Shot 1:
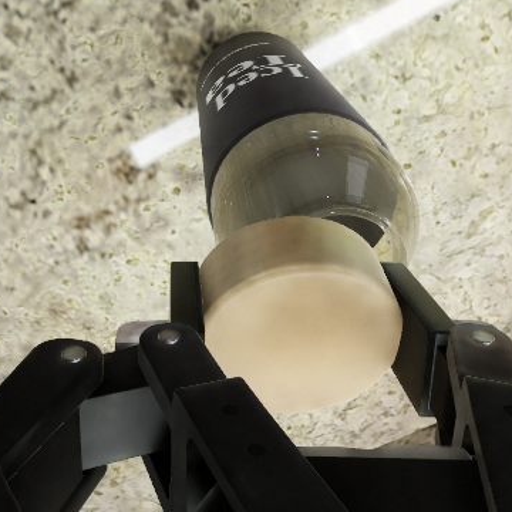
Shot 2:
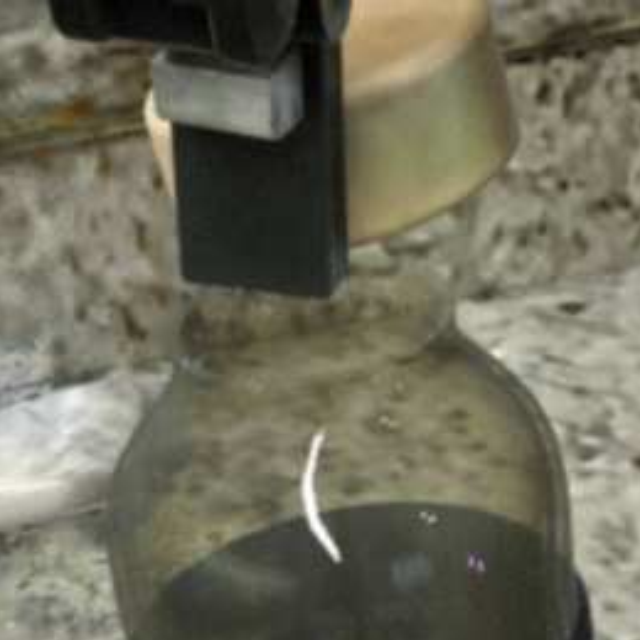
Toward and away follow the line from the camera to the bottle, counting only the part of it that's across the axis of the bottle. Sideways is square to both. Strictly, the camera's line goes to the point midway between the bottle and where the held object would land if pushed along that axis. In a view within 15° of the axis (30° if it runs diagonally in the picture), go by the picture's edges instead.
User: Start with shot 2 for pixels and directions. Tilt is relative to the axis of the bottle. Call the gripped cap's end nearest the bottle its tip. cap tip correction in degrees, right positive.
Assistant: -9
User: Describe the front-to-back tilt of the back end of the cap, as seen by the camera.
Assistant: Leaning away from the camera
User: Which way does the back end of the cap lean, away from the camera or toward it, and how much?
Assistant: Away from the camera, 3 degrees.
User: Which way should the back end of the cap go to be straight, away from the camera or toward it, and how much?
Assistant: Toward the camera, 3 degrees.
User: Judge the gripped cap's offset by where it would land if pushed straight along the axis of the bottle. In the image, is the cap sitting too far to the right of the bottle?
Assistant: Yes
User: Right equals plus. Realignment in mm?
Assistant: -9 mm
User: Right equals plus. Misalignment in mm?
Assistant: 9 mm
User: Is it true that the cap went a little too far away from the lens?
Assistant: Yes
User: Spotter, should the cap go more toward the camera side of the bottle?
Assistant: Yes
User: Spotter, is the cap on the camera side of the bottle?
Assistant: No
